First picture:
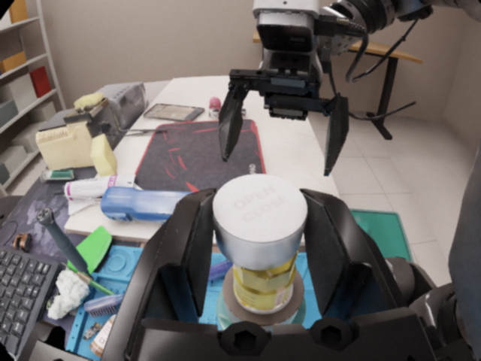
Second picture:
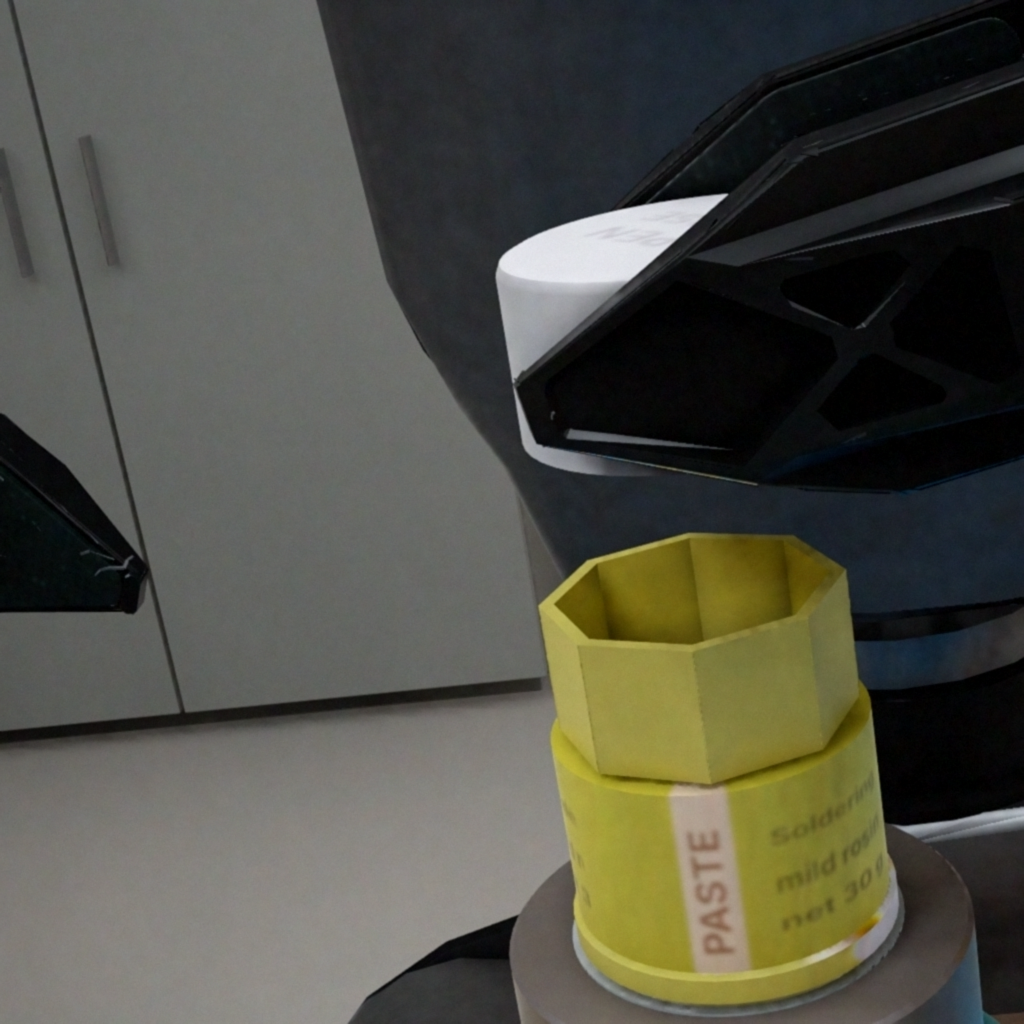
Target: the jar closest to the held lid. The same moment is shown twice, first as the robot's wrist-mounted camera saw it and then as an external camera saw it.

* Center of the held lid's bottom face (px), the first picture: (258, 233)
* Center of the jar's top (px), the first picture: (266, 251)
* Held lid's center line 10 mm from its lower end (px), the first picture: (259, 216)
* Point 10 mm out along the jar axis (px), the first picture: (267, 239)
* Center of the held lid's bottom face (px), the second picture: (704, 413)
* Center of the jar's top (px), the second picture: (690, 587)
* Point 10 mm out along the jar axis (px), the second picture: (677, 493)
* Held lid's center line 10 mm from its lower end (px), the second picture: (691, 310)
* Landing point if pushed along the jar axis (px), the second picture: (728, 599)
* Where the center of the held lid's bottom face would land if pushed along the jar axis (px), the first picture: (257, 258)

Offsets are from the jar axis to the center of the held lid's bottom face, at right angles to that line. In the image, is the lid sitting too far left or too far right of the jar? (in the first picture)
Left

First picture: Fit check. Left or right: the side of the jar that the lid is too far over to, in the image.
Left

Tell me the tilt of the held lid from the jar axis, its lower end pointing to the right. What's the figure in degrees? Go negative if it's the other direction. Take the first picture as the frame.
-1

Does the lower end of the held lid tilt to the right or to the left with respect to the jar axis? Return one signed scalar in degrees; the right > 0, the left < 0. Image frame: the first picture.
-1

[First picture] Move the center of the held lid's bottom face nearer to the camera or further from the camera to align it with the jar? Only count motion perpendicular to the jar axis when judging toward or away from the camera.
Further

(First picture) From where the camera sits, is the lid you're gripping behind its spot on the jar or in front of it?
In front

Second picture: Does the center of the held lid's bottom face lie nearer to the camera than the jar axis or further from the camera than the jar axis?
Nearer

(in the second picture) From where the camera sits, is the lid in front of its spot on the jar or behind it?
in front
